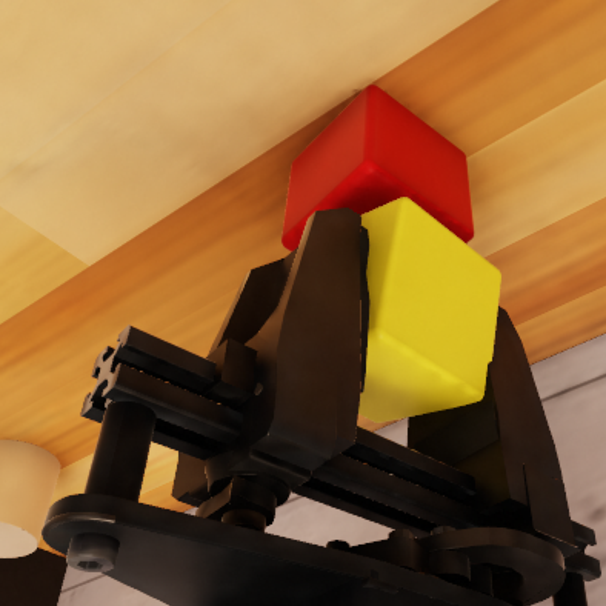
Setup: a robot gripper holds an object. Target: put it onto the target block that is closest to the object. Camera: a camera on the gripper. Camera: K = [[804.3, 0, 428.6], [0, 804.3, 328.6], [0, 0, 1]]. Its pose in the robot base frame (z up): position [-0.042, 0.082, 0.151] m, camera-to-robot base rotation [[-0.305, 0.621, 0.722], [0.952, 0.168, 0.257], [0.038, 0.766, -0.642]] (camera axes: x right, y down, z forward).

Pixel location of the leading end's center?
(401, 254)
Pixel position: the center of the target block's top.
(378, 243)
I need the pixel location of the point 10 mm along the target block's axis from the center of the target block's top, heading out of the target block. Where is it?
(377, 278)
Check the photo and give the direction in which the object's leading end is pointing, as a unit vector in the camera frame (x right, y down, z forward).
[0.13, -0.88, 0.46]
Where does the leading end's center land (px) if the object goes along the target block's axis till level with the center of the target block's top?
(401, 234)
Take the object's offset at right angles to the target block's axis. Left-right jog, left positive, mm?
5 mm
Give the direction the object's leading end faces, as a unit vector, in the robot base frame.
[-0.25, 0.10, -0.96]
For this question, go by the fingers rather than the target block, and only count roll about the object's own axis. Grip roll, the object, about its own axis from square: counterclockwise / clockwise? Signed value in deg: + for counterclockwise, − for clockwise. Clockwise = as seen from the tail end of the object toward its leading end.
-6
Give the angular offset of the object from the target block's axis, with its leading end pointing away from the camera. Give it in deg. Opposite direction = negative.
-13
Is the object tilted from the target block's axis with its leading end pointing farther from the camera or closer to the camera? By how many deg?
13° closer
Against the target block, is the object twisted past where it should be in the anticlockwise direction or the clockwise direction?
clockwise
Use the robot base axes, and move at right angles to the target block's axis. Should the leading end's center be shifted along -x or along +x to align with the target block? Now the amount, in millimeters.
4 mm +x
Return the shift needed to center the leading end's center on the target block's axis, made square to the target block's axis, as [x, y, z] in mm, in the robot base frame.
[3.9, -4.0, 0.0]
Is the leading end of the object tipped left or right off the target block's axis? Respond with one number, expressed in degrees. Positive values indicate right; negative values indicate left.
+9
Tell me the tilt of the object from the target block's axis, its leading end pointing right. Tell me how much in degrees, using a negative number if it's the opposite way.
+9
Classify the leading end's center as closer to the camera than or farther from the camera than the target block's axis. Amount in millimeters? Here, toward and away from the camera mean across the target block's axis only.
3 mm closer
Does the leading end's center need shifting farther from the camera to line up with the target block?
Yes
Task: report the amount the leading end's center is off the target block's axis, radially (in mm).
6
